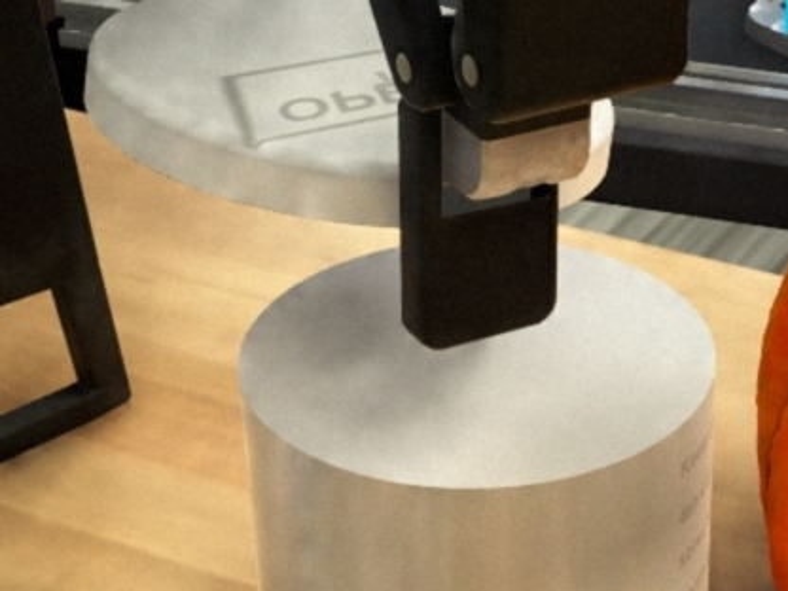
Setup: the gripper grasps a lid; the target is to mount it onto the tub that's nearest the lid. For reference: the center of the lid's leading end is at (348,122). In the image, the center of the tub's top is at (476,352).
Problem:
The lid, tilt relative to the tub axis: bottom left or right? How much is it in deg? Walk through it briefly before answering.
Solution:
Bottom at (348,122)
10 mm back along its center line: (356,59)
If it were straight, that would be at (345,61)
The difference has a component of 11.5 px right
At about 6.72 px/mm, that's 11.5 / 6.72 = 1.7 mm
Its back end leans asin(1.7 / 10) = 10° that way, so its bottom points left
So: left, 10 degrees
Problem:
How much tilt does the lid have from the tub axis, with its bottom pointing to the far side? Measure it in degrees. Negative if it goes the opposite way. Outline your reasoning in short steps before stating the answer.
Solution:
If it were straight, the lid would be seen about 64° from end-on
It's seen about 70° from end-on
Its back end leans 70 - 64 = 6° to the far side, so its bottom points to the near side
So: -6
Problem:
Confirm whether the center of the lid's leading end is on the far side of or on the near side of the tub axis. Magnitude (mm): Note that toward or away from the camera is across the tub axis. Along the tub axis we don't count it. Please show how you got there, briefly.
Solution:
Bottom at (348,122), tub at (476,352)
Gap along the axis ≈ 32.8 mm
Pushed straight on, it lands at (359,309)
Its miss has a component of 46.9 px to the far side
Scale that way ≈ 3.29 px/mm
Offset = 46.9 / 3.29 = 14.3 mm
So: far side, 14.3 mm
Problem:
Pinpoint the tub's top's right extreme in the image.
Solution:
(716,342)
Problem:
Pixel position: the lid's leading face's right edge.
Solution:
(607,154)
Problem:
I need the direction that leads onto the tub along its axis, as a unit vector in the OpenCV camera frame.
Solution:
[0.02, 0.85, 0.53]
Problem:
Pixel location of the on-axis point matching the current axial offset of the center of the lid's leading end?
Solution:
(471,160)
